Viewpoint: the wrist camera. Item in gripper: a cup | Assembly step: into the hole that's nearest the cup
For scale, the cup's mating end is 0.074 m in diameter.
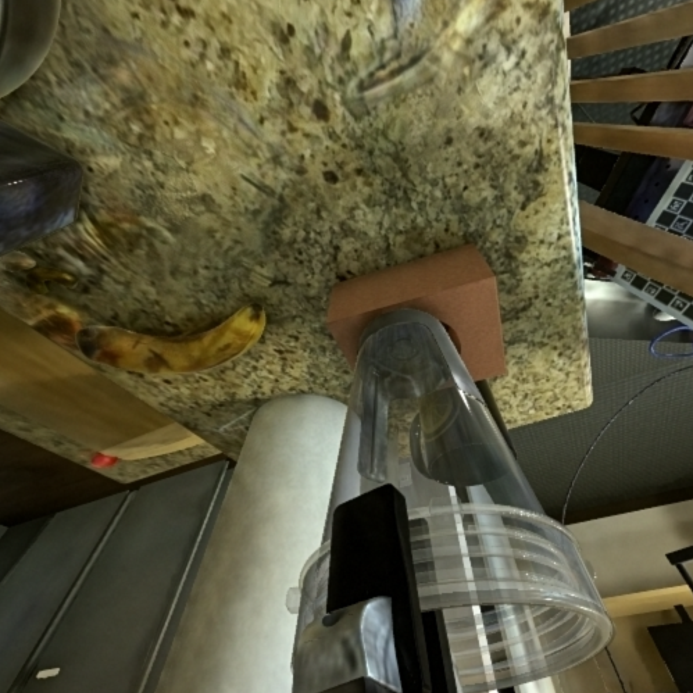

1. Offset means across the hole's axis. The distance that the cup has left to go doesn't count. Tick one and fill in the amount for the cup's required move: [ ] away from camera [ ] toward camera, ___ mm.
Away from camera, 19.0 mm
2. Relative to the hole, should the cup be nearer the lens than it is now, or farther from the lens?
Farther
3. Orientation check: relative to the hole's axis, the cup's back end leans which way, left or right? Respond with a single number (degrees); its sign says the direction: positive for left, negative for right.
-1
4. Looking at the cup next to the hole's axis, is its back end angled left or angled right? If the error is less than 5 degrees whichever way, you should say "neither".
neither
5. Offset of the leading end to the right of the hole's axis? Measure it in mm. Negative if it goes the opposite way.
-6.9
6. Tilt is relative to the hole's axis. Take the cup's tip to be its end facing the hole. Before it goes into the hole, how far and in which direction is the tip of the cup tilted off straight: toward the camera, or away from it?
6° away from the camera
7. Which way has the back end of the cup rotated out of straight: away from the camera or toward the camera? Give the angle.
Toward the camera, 6°
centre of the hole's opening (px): [413, 354]
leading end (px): [403, 344]
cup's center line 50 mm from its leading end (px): [411, 394]
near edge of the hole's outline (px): [408, 317]
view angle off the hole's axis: 47 degrees
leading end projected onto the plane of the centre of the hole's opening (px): [402, 339]
